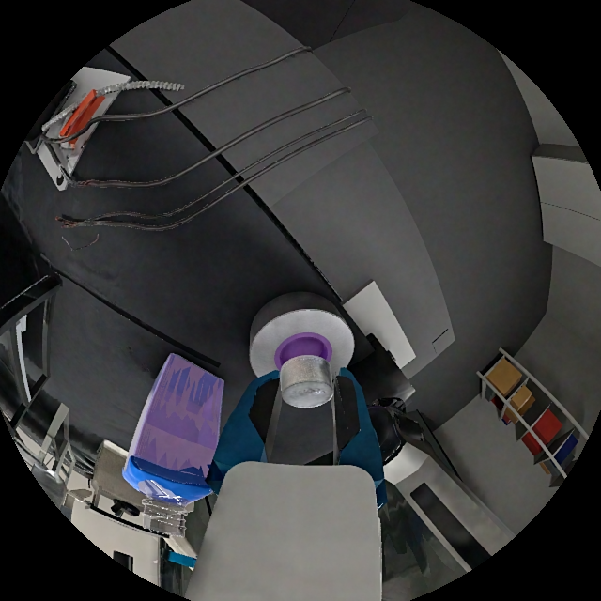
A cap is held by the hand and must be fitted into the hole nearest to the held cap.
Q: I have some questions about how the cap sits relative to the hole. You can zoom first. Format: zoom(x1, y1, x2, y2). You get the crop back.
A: zoom(240, 320, 360, 440)
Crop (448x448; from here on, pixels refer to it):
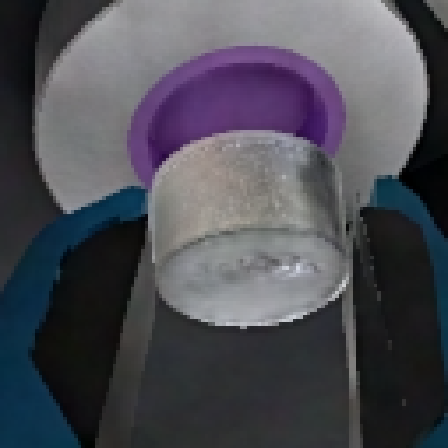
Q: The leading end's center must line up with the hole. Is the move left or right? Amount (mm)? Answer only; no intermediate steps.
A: right, 1.7 mm
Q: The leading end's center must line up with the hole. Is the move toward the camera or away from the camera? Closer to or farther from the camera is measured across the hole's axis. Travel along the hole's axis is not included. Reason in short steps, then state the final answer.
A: Leading end at (246, 191), hole at (238, 137)
Gap along the axis ≈ 28.9 mm
Pushed straight in, it lands at (223, 110)
Its miss has a component of 29.5 px toward the camera
Scale that way ≈ 3.05 px/mm
Offset = 29.5 / 3.05 = 9.7 mm
Answer: away
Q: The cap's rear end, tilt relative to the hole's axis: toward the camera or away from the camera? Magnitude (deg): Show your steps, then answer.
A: Leading end at (246, 191)
20 mm back along its center line: (252, 268)
If it were straight, that would be at (266, 258)
The difference has a component of 7.2 px away from the camera
At about 3.12 px/mm, that's 7.2 / 3.12 = 2.3 mm
Its rear end leans asin(2.3 / 20) = 7° that way, so its leading end points toward the camera
Answer: away, 7 degrees
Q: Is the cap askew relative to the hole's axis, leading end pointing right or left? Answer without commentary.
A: right
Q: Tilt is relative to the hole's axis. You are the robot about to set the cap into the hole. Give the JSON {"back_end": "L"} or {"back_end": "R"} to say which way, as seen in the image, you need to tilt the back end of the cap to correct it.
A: {"back_end": "R"}
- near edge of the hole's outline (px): (218, 66)
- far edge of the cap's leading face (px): (263, 241)
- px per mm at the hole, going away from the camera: 3.0
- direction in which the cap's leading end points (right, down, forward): [-0.04, -0.56, 0.83]
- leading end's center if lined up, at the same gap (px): (262, 217)
